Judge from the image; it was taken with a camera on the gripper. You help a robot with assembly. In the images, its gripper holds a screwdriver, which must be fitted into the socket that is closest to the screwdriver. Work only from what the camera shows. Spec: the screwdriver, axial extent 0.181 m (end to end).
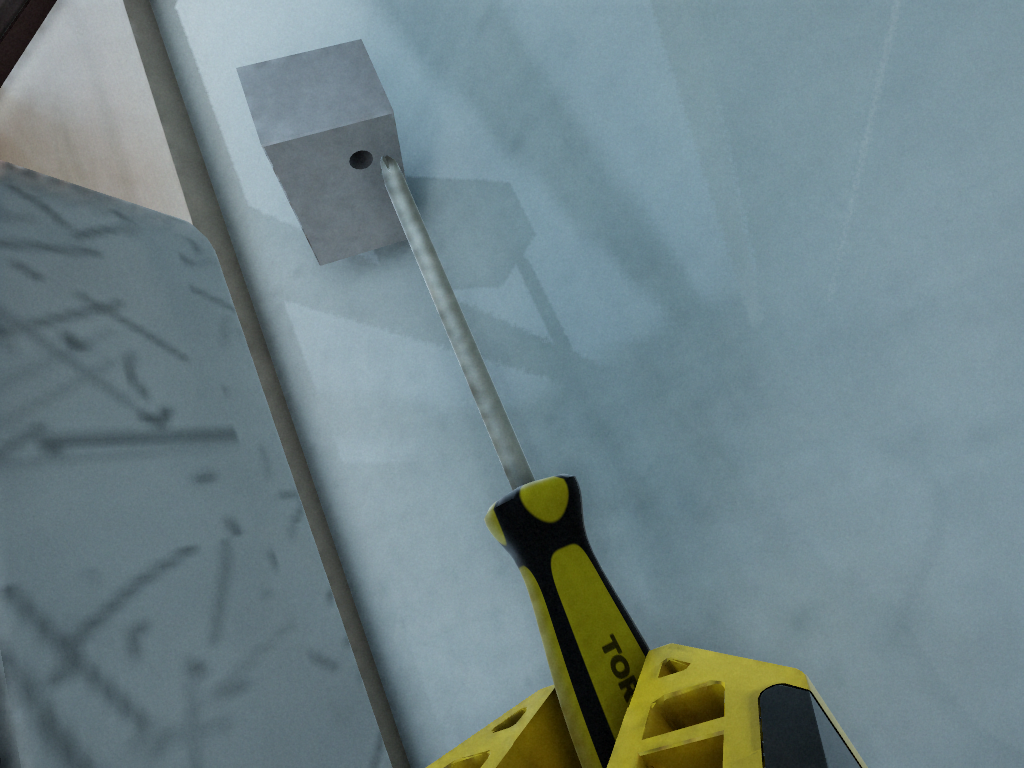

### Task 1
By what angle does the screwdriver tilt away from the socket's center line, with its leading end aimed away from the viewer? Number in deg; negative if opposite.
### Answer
-1
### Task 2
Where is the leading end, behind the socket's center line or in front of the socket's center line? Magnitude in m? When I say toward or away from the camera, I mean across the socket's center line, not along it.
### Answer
In front, 0.0037 m
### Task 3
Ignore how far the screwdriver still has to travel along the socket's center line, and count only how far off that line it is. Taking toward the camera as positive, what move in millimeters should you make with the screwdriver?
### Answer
-3.7 mm
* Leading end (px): (384, 157)
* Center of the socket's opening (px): (361, 160)
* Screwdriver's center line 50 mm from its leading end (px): (453, 320)
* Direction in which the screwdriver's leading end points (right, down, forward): [-0.39, -0.87, 0.31]
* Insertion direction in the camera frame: [-0.38, -0.87, 0.32]
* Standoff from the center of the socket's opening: 0.0054 m
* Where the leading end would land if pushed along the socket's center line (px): (377, 142)
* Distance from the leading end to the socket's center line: 0.0069 m
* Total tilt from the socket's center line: 1°
